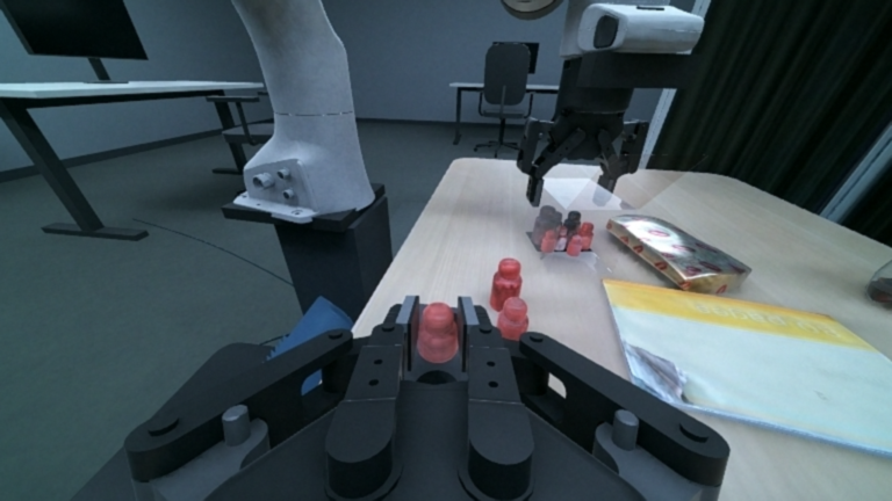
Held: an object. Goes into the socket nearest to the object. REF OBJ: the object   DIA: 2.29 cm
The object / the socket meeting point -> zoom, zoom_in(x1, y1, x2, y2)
zoom_in(340, 290, 500, 450)
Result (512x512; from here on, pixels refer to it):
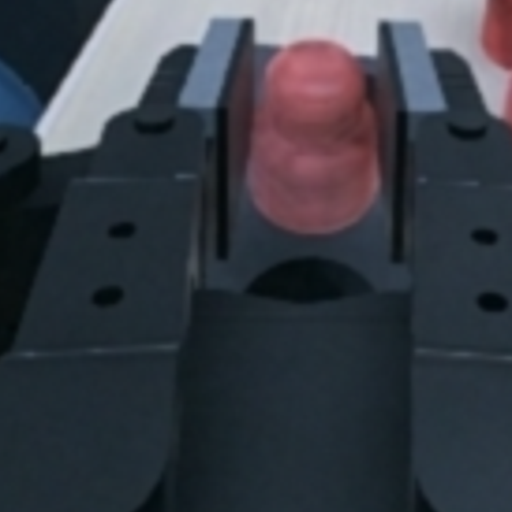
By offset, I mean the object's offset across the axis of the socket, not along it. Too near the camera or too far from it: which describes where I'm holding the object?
Too far from it.
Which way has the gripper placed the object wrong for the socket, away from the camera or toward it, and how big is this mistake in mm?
Away from the camera, 11 mm.
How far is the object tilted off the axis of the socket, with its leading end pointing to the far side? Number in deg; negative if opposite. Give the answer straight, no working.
3.4
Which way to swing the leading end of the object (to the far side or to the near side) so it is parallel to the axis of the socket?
Near side
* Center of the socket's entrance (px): (309, 325)
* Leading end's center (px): (313, 179)
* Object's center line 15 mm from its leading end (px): (314, 123)
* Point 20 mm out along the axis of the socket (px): (310, 256)
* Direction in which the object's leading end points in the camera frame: [-0.02, 0.82, 0.57]
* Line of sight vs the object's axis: 36.8 degrees
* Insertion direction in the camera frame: [-0.02, 0.85, 0.52]
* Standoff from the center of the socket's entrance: 27 mm
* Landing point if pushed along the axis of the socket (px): (312, 273)
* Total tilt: 3.4 degrees
